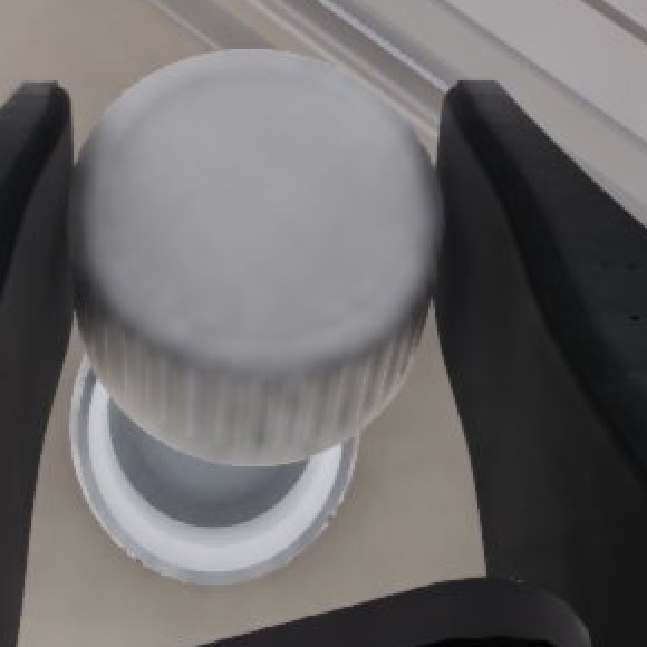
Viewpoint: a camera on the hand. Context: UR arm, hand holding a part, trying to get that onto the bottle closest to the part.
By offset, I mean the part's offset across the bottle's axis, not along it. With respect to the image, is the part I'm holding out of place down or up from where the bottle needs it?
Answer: up
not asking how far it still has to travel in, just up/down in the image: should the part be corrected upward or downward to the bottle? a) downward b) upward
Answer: a
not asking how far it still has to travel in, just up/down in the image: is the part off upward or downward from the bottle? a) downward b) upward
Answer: b
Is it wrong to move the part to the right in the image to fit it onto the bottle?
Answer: Yes
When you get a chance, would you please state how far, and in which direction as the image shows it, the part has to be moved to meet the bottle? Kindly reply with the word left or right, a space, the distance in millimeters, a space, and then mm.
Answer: left 3.3 mm
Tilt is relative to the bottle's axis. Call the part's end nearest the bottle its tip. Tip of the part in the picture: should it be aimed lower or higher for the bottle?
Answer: higher
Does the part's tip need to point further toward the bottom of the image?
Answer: No
